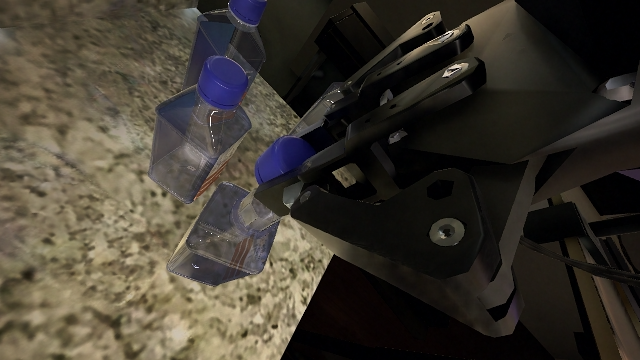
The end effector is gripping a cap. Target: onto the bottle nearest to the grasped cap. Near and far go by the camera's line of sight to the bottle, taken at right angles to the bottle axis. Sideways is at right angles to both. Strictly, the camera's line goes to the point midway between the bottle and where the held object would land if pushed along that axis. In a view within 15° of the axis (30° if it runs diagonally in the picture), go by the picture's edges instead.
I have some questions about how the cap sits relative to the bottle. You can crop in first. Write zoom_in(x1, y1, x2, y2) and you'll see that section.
zoom_in(230, 120, 370, 260)
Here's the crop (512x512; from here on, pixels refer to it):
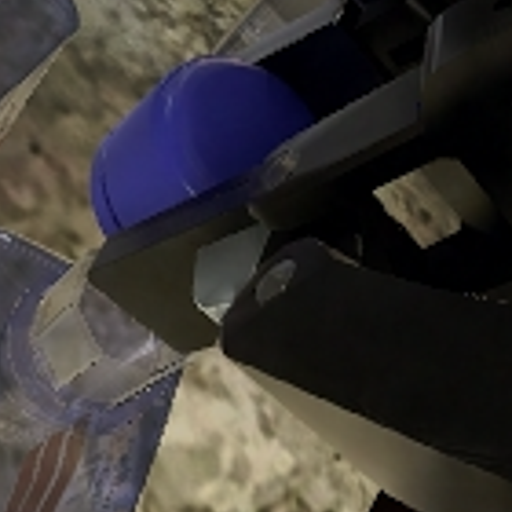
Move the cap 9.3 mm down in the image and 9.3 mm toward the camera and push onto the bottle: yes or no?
Yes. It's already straight, so go ahead.
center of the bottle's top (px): [145, 305]
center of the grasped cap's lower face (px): [181, 201]
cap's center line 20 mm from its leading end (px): [246, 146]
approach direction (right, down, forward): [-0.58, 0.40, 0.71]
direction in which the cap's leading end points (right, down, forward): [-0.61, 0.39, 0.69]
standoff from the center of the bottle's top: 14.1 mm
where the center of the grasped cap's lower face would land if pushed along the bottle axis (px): [144, 234]
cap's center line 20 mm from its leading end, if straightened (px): [243, 145]
